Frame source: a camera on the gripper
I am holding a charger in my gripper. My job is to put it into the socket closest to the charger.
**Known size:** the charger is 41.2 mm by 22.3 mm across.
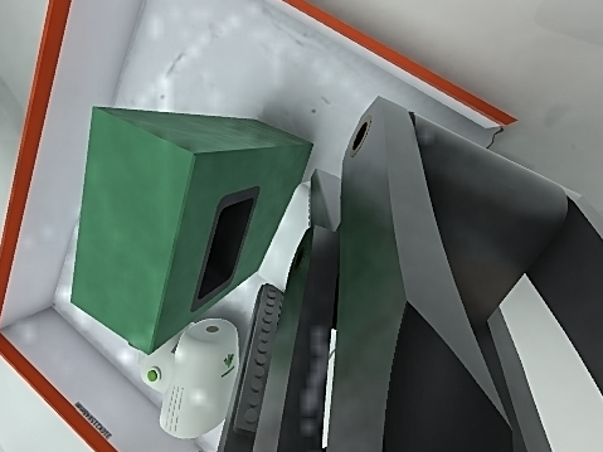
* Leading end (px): [288, 224]
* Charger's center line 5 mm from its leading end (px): [298, 231]
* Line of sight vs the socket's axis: 66 deg
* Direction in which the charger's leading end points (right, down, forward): [-0.84, -0.49, 0.22]
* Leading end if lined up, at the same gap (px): [267, 269]
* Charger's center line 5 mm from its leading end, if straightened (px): [299, 230]
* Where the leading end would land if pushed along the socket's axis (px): [246, 204]
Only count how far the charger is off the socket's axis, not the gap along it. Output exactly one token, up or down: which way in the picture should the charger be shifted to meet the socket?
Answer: down
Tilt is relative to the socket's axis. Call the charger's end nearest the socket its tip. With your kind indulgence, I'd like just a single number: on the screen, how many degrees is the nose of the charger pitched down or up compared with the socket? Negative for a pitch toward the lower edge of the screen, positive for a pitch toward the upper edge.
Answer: +6°
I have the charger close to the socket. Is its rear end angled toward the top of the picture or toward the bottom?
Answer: Bottom
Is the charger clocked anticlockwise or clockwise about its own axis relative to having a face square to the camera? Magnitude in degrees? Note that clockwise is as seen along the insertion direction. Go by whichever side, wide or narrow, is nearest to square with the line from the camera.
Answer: Anticlockwise, 26 deg
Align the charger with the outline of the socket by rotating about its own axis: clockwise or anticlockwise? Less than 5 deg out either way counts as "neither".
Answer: neither
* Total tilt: 6 deg
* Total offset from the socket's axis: 19.5 mm
